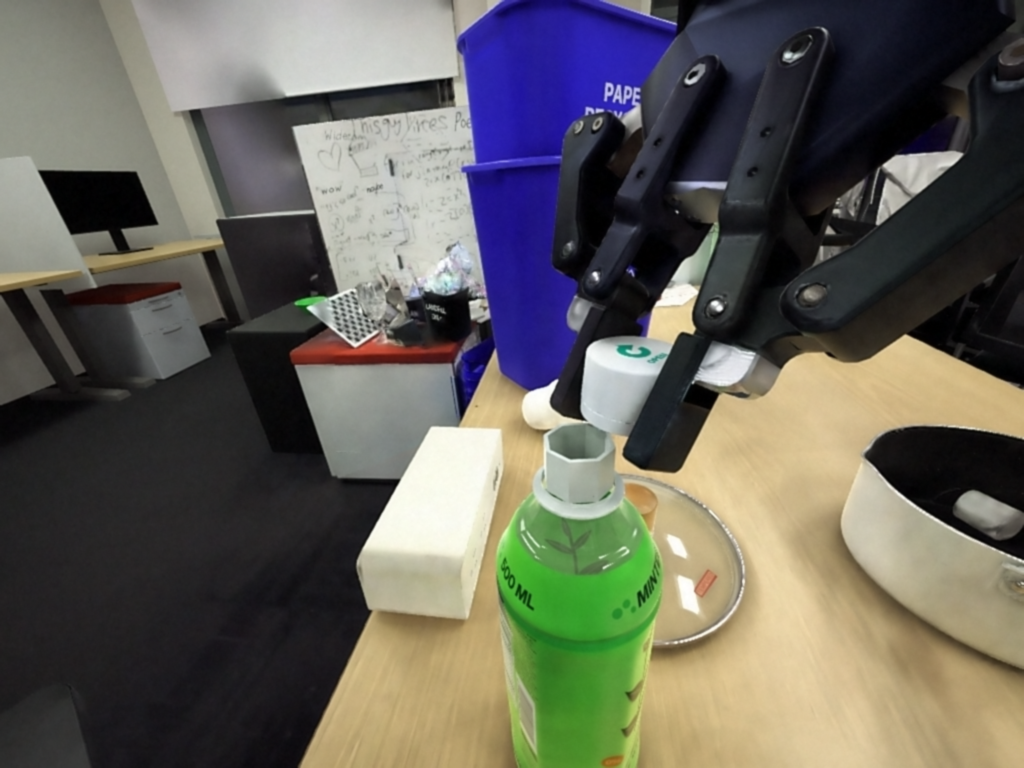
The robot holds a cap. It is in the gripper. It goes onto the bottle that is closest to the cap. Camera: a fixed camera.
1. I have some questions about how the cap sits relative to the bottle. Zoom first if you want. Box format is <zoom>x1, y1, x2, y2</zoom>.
<zoom>510, 290, 790, 570</zoom>
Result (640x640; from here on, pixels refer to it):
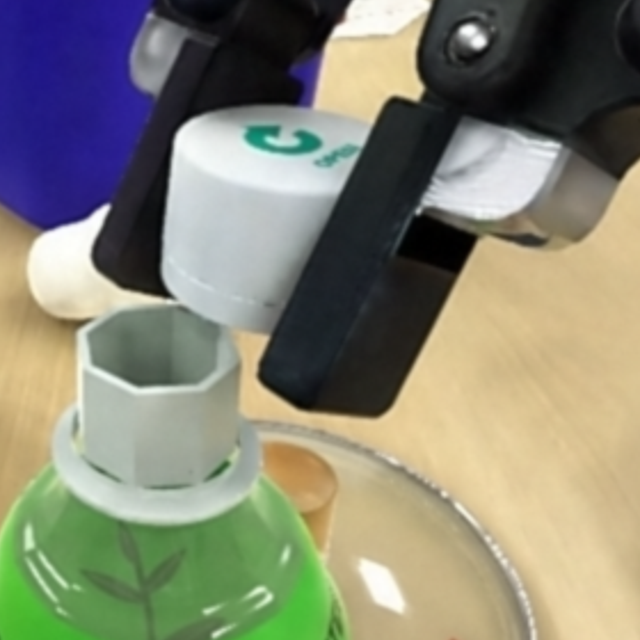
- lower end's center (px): [269, 279]
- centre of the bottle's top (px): [156, 344]
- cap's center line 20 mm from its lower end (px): [289, 145]
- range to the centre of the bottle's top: 14.0 cm
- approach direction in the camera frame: [0.06, 0.89, 0.45]
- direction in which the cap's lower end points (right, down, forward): [0.00, 0.90, 0.45]
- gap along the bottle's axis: 0.0121 m
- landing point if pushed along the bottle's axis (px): [264, 352]
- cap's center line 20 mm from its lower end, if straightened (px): [280, 146]
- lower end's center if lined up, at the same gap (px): [157, 273]
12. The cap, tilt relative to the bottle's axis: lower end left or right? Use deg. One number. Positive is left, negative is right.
+3
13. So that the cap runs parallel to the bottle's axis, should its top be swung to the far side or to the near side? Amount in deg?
near side, 1 deg
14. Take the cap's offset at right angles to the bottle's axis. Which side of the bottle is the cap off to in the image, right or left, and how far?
Right, 15.4 mm
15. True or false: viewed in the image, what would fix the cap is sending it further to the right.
False
